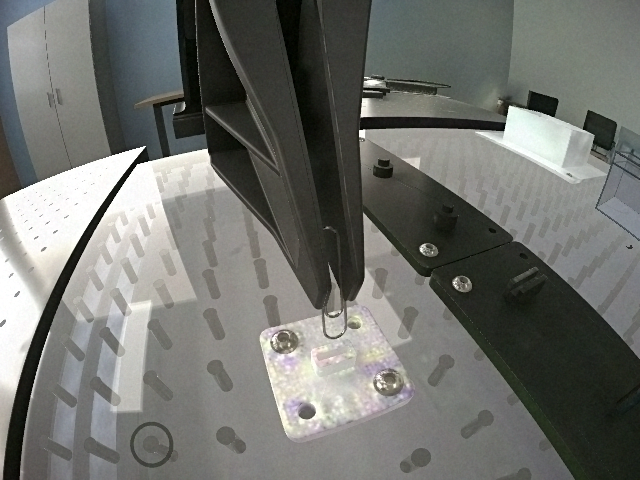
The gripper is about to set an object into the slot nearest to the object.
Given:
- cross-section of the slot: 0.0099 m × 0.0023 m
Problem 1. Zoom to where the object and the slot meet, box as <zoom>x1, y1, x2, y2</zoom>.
<zoom>280, 210, 450, 380</zoom>
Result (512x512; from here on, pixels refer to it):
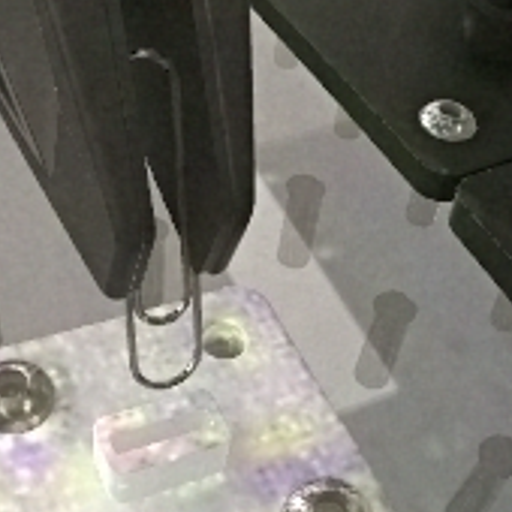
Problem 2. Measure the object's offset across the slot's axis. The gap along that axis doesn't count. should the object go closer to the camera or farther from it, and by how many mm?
closer to the camera, 4.7 mm
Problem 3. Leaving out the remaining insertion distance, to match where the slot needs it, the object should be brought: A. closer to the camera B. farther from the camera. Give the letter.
A
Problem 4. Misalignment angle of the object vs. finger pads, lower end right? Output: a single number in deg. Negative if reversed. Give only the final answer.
-0.1
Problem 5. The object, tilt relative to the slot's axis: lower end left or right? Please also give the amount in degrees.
right, 5.5 degrees
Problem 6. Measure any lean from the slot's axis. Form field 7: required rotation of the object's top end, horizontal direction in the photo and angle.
Right, 5.5°
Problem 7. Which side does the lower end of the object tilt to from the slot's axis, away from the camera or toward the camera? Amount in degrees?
toward, 16.7 degrees
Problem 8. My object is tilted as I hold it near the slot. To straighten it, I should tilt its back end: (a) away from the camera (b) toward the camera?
b
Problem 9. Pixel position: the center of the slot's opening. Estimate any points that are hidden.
[162, 430]
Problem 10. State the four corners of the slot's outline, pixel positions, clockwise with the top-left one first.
[109, 435], [204, 406], [213, 424], [117, 454]
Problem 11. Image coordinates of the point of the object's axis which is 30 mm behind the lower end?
[148, 103]
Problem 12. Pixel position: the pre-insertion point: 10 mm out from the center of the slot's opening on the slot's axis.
[165, 371]
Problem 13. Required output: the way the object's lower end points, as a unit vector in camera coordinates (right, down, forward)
[0.08, 0.94, 0.32]
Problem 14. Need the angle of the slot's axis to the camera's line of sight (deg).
31.4 degrees
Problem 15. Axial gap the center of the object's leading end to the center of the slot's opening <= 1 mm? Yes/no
yes
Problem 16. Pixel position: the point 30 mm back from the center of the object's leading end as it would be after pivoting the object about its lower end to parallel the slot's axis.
[181, 159]
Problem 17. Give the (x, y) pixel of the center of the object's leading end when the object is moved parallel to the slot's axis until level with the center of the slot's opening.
[168, 391]
